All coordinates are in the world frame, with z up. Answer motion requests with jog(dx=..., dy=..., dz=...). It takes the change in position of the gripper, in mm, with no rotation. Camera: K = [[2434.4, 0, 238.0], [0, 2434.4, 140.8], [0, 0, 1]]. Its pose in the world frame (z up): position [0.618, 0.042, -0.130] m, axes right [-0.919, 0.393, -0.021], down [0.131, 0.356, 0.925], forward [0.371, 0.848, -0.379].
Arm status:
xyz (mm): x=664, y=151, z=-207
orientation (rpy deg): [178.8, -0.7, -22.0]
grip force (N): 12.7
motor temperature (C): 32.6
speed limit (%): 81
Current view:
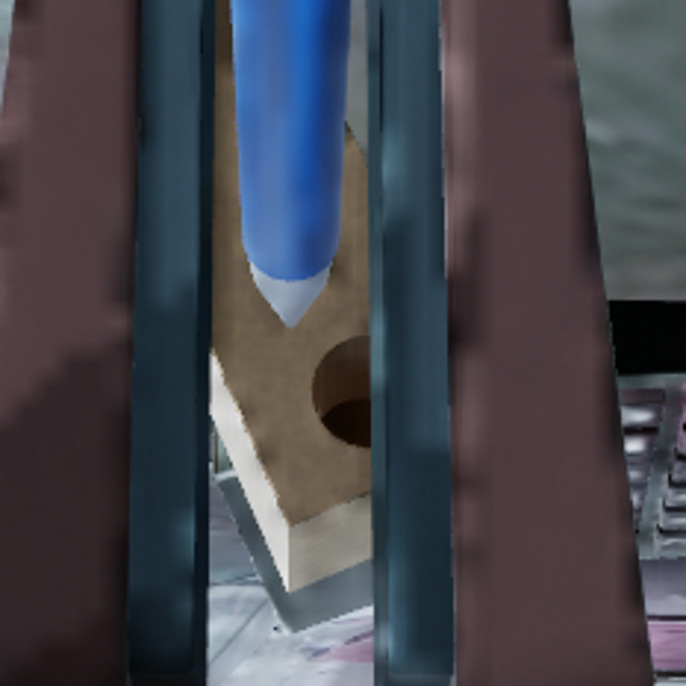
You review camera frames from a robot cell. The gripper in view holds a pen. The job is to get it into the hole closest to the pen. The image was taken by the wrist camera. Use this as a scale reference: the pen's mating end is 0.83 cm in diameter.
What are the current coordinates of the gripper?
x=664, y=151, z=-207
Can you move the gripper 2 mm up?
jog(dx=0, dy=0, dz=2)
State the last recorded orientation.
[178.8, -0.7, -22.0]
